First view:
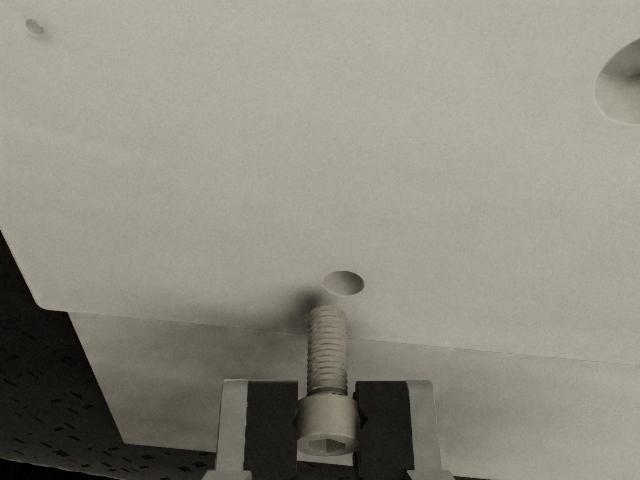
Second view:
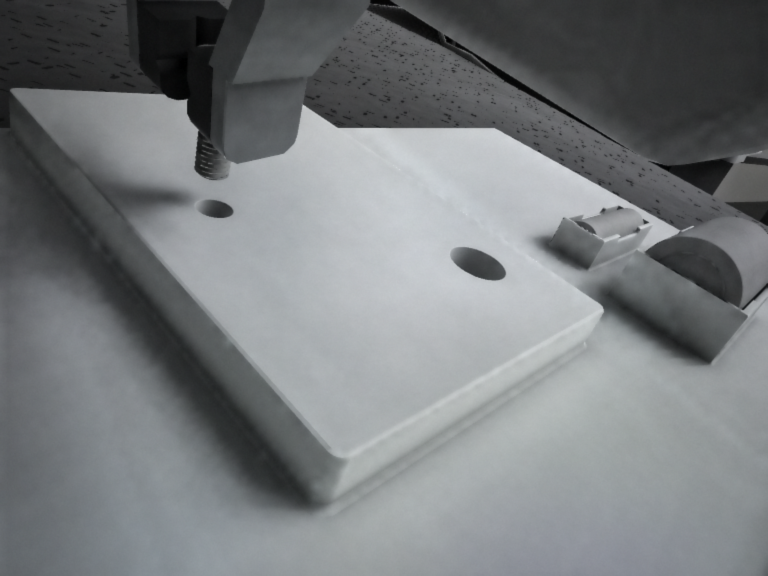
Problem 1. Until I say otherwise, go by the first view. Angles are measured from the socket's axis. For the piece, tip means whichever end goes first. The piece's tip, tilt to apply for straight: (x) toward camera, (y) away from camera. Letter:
y
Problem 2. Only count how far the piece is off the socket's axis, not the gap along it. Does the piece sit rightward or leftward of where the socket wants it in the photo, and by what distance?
Leftward, 3 mm
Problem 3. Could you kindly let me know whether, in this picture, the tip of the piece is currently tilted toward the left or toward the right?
The tip is tilted toward the left.
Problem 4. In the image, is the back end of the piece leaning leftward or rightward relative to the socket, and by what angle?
Rightward, 4°
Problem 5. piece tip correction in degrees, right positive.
4
